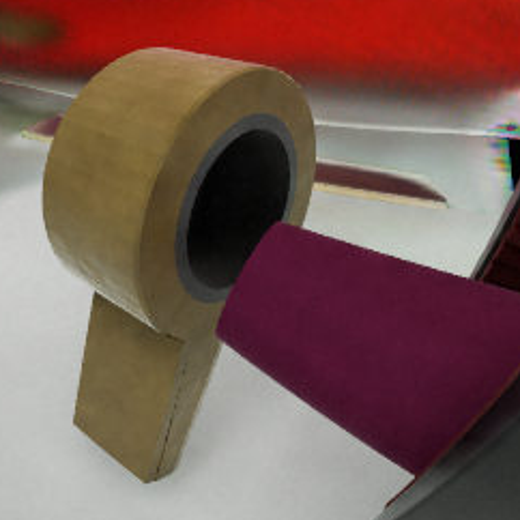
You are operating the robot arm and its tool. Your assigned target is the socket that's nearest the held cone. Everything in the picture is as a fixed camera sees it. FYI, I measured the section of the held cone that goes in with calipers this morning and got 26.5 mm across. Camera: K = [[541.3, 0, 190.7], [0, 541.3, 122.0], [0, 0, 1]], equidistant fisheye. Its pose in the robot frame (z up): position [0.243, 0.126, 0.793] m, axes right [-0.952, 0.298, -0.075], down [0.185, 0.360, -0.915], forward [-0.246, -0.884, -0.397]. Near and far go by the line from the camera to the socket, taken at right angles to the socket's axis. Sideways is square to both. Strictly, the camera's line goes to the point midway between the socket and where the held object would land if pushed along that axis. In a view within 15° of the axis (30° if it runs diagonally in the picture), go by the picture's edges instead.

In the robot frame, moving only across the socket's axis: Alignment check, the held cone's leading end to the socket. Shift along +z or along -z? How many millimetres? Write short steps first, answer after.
Move toward the bottom of the picture ≈ -10.4 mm, along [0.59, 0.35, -0.73]
Move to the far side ≈ 5.5 mm, along [-0.63, -0.37, -0.68]
z: -10.4 × -0.73 + 5.5 × -0.68 = 3.9 mm
Answer: 3.9 mm +z

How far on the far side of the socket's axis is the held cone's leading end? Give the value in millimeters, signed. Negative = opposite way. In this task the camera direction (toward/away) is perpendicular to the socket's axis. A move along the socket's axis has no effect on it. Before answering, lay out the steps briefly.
Leading end at [249, 279], socket at [244, 211]
Gap along the axis ≈ 9.5 mm
Pushed straight in, it lands at [205, 259]
Its miss has a component of 16.5 px to the near side
Scale that way ≈ 3.01 px/mm
Offset = 16.5 / 3.01 = 5.5 mm
Answer: -5.5

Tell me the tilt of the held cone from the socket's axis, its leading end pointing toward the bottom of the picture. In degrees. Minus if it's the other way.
-4

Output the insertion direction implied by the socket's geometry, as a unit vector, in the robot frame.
[0.51, -0.86, 0.00]

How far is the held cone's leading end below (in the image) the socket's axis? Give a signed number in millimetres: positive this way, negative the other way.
10.4

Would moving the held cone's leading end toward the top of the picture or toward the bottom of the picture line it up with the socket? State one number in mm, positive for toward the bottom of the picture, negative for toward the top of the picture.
-10.4

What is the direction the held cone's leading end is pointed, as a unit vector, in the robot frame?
[0.64, -0.72, 0.27]

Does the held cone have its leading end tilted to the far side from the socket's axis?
No

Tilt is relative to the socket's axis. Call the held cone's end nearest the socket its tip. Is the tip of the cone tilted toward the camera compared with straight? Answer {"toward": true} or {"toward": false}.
{"toward": true}

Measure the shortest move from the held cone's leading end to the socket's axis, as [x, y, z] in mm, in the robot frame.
[-9.6, -5.7, 3.8]
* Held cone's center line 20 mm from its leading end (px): [360, 335]
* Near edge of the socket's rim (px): [199, 187]
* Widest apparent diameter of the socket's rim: 168 px
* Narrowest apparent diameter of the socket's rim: 88 px
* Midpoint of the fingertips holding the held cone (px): [471, 438]
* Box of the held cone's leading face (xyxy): [214, 219, 281, 338]
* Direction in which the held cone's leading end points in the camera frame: [-0.84, -0.38, 0.37]
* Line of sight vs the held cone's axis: 81°
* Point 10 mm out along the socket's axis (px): [290, 229]
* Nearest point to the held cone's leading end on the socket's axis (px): [288, 228]
